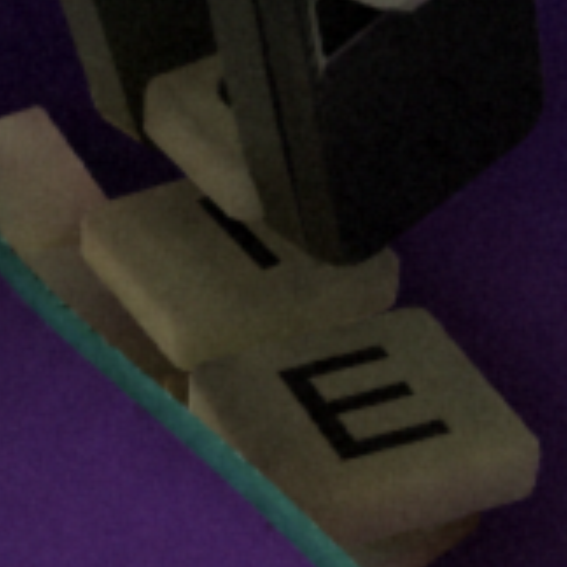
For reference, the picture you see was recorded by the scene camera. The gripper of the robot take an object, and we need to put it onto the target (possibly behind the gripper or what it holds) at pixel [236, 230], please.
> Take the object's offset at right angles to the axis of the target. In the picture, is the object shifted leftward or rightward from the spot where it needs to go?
It's shifted rightward.
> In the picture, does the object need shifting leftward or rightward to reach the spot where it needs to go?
It needs shifting leftward.
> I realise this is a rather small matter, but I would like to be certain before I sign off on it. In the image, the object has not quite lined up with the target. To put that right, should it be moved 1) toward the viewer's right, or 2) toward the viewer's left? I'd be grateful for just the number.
2
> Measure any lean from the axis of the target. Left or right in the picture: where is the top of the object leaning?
Right
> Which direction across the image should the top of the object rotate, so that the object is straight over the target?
Left
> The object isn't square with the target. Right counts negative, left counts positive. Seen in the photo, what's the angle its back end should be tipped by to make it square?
3°
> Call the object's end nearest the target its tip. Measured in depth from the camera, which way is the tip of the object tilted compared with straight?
Toward the camera
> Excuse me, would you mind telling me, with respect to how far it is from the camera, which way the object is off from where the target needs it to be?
Too far from the camera
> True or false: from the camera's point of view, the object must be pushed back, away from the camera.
False
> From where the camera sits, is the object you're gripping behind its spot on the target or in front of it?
Behind
